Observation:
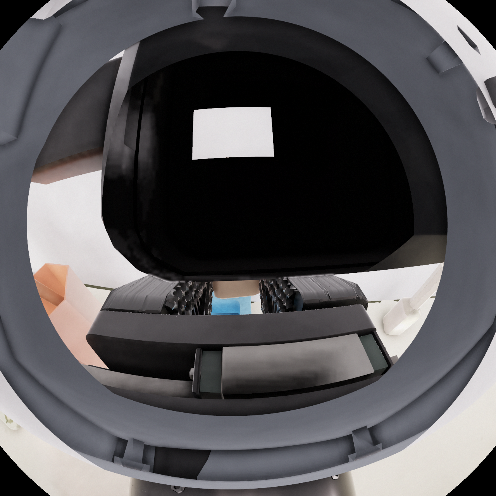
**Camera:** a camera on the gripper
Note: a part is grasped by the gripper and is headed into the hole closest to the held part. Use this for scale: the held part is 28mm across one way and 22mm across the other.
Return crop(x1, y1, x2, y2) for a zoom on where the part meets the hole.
crop(160, 230, 290, 360)
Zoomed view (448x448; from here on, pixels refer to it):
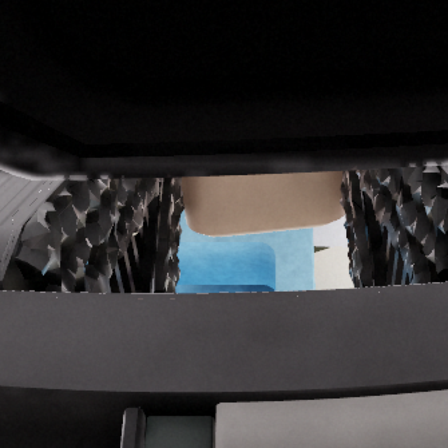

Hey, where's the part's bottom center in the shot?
[263, 195]

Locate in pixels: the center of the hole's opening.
[207, 288]

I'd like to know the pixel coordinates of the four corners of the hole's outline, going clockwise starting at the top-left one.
[144, 241], [275, 241], [276, 338], [134, 336]

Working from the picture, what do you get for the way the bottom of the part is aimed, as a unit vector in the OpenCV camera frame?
[0.01, 0.83, 0.55]

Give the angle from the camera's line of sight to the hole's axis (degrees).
28°

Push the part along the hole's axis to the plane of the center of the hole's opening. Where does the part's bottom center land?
[269, 275]

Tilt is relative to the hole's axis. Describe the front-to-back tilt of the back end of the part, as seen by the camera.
Leaning away from the camera

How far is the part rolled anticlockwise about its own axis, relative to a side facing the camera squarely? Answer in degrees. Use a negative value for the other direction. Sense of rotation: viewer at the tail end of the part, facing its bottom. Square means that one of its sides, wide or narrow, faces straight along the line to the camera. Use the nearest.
3

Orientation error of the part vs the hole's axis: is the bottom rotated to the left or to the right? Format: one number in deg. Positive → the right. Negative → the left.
-2

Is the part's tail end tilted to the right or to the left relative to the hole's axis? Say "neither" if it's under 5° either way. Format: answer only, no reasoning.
neither

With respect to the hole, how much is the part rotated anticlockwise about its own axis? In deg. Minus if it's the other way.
7

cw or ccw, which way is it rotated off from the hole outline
ccw

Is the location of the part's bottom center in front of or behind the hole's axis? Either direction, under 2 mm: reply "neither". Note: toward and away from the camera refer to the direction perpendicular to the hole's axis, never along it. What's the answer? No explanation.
neither
